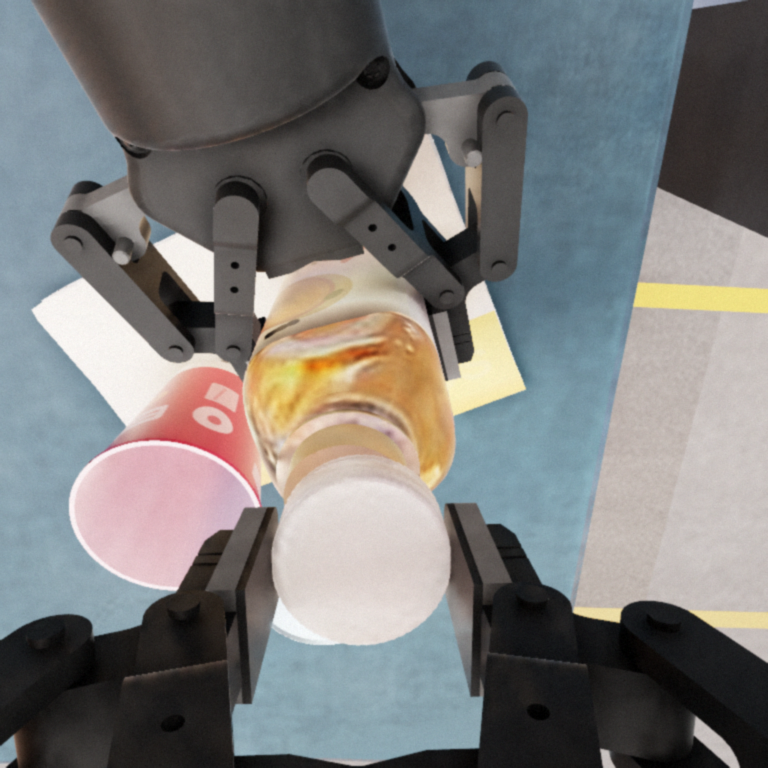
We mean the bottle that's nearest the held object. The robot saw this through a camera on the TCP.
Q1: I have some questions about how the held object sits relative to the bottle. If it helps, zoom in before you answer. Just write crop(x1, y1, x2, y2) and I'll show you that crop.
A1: crop(230, 420, 510, 700)
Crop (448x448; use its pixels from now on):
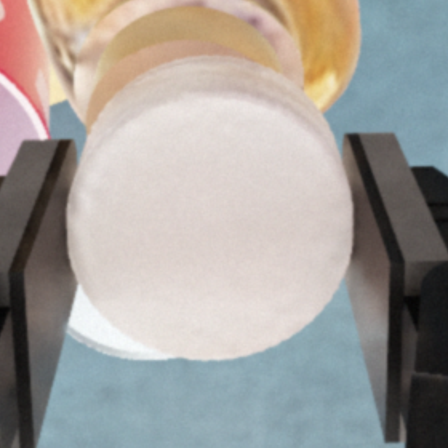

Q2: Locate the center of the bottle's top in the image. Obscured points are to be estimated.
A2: (188, 127)

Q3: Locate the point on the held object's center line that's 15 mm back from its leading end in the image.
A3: (210, 227)

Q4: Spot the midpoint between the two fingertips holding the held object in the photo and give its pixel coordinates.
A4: (210, 217)

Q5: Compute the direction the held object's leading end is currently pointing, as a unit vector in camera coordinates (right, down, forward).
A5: [-0.03, -0.20, 0.98]

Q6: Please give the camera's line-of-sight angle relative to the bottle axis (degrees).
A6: 38 deg

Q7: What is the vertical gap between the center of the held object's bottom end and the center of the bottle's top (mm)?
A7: 10.1 mm

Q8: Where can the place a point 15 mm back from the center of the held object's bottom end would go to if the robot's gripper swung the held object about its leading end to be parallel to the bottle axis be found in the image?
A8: (208, 253)

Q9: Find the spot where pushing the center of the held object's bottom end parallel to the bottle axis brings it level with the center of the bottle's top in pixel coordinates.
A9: (212, 136)

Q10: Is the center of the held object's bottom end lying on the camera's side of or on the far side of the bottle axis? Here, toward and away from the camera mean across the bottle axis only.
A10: far side

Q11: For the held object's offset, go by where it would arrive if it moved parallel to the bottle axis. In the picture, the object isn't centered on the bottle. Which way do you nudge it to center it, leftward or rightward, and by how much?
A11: Leftward, 3.9 mm

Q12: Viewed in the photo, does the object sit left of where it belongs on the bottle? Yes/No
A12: No

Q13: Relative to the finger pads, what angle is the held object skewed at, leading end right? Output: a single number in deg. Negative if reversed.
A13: 0

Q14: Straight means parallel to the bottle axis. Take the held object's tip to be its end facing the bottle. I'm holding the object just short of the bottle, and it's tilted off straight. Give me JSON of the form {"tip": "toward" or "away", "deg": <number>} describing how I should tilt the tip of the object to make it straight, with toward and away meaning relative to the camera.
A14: {"tip": "toward", "deg": 16}
